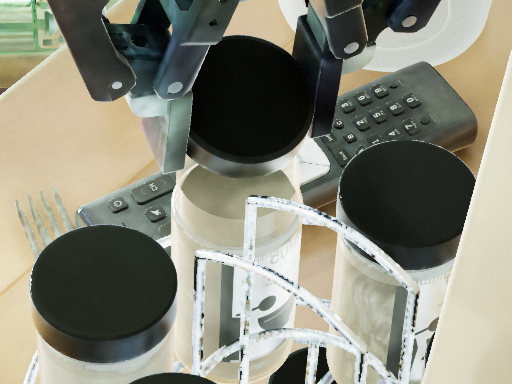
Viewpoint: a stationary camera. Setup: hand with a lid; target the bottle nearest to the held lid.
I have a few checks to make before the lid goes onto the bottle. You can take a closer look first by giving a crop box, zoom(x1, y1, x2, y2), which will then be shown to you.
zoom(70, 0, 380, 310)
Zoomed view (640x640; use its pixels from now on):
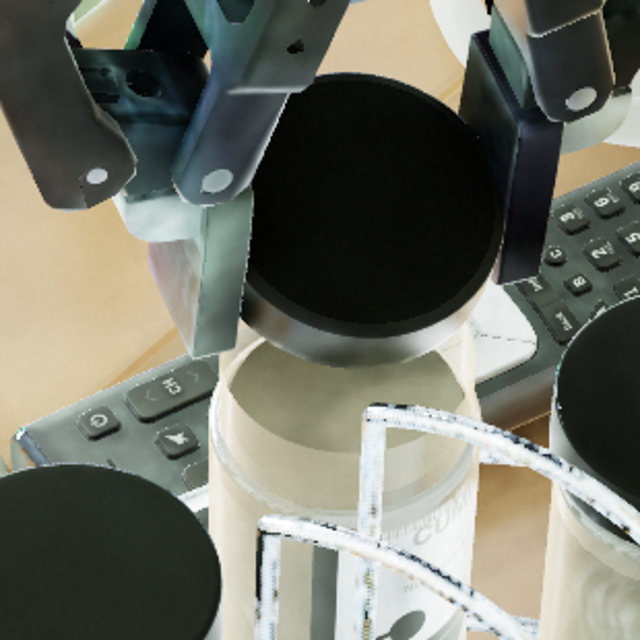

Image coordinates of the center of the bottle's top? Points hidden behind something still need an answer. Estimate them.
[345, 404]

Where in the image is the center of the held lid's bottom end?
[347, 236]

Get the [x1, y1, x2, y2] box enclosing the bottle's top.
[227, 316, 464, 496]

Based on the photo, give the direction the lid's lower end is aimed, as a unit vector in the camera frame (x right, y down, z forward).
[-0.17, 0.41, 0.90]

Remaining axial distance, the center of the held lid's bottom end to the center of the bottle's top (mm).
25.1 mm

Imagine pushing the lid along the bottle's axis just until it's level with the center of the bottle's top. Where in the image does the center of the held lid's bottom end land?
[343, 345]

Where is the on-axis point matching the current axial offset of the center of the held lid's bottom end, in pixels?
[350, 296]

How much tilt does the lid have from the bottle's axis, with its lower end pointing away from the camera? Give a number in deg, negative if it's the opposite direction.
16

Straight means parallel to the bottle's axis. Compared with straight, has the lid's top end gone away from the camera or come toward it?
Toward

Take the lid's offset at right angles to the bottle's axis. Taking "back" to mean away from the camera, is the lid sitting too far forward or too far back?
too far back

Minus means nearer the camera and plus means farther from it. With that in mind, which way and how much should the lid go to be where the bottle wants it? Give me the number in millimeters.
-12.5 mm

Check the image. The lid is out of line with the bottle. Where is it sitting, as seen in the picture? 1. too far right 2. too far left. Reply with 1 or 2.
2

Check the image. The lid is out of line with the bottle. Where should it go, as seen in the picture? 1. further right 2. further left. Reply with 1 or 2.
1
